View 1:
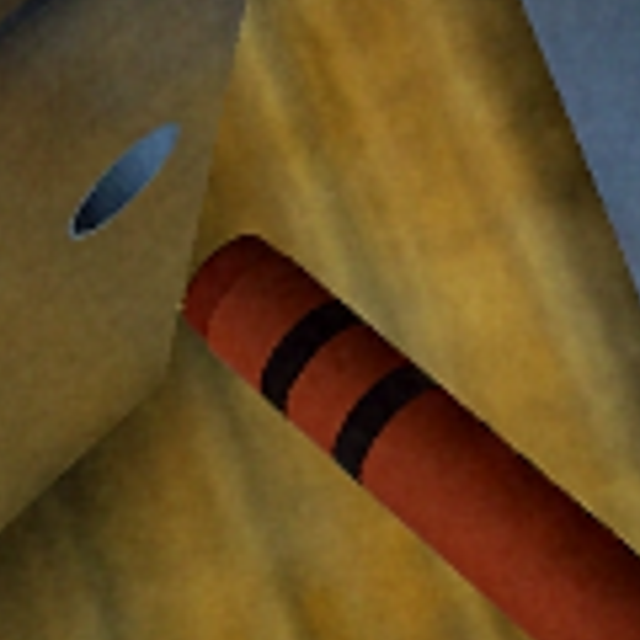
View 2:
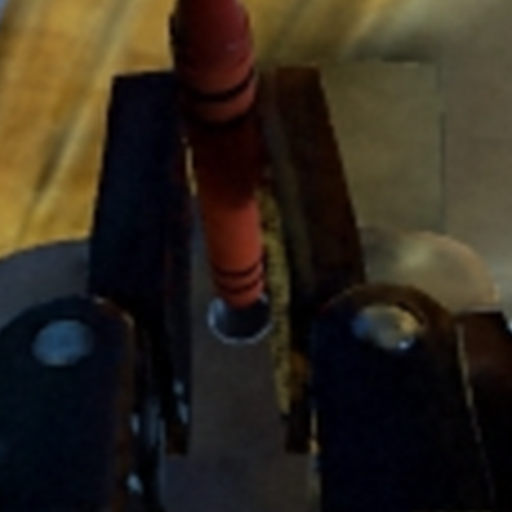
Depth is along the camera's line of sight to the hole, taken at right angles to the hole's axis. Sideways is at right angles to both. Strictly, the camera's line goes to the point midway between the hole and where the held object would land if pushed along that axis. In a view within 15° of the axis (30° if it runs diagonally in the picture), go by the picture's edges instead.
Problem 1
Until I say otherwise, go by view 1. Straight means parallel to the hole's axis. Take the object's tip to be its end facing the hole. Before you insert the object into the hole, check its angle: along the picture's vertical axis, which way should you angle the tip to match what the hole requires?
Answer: Up
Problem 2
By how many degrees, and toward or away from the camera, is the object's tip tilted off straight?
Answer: 15 degrees, away from the camera.
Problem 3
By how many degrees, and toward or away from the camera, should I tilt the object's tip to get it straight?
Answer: 15 degrees, toward the camera.
